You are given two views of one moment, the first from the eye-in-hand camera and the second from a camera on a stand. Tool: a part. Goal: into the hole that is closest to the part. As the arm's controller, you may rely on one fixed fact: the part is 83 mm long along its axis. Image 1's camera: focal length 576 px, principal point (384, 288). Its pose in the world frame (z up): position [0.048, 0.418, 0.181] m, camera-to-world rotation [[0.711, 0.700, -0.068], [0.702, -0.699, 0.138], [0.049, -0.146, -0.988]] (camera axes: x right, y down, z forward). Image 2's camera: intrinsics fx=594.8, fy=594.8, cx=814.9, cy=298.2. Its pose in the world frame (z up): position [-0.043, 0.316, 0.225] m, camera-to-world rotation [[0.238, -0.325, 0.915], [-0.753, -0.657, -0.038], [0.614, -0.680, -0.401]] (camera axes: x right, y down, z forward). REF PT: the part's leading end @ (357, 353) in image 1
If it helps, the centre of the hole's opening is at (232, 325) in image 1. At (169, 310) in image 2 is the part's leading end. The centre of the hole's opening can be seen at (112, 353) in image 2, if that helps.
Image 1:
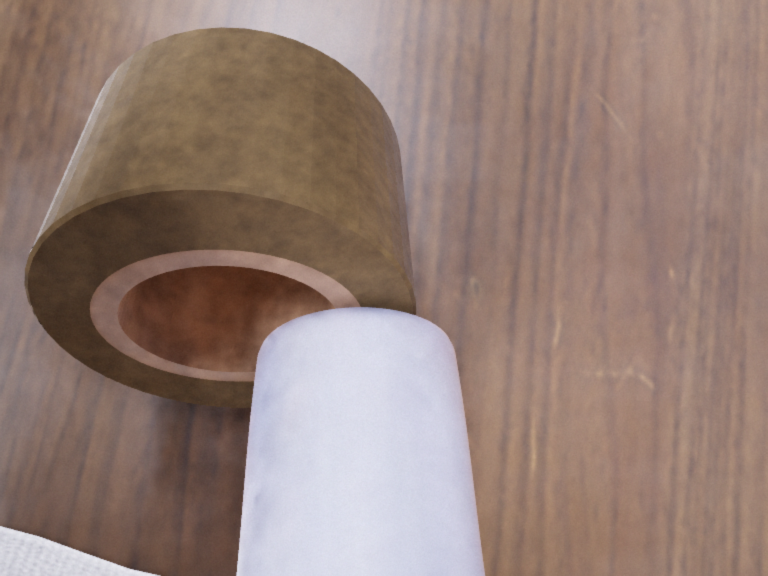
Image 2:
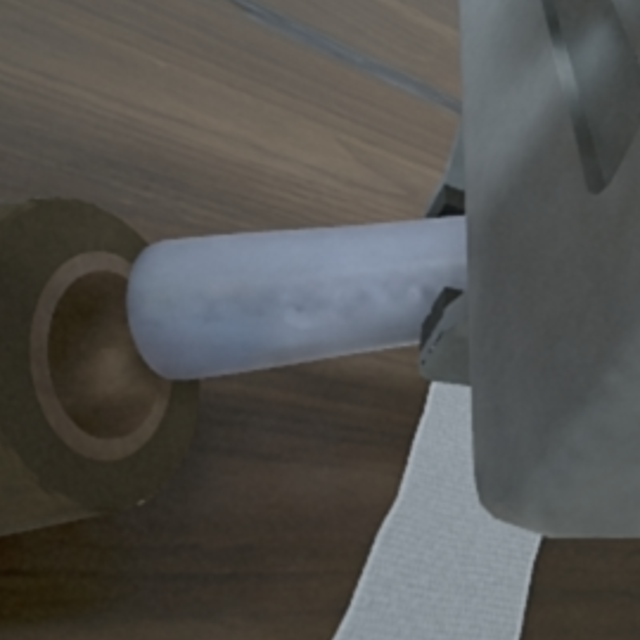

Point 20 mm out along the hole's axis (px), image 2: (242, 336)
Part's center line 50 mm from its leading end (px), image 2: (422, 280)
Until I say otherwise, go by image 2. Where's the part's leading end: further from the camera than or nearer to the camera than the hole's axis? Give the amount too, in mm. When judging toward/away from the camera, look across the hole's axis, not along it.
Further, 21.4 mm
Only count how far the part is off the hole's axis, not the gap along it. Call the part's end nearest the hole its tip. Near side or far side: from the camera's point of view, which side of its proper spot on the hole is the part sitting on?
Far side
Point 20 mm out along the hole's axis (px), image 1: (216, 439)
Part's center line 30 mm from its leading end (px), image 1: (360, 525)
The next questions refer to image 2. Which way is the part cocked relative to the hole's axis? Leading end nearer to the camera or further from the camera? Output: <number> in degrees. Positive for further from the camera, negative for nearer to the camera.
0
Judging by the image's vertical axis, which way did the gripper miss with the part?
Up
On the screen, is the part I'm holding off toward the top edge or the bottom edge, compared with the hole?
top
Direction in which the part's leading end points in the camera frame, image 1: [-0.05, -0.78, 0.62]
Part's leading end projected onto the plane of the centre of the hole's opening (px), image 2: (167, 310)
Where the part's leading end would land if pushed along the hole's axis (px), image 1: (357, 351)
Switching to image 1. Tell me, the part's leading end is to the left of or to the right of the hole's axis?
Right
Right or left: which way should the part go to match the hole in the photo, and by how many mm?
Left, 21.6 mm
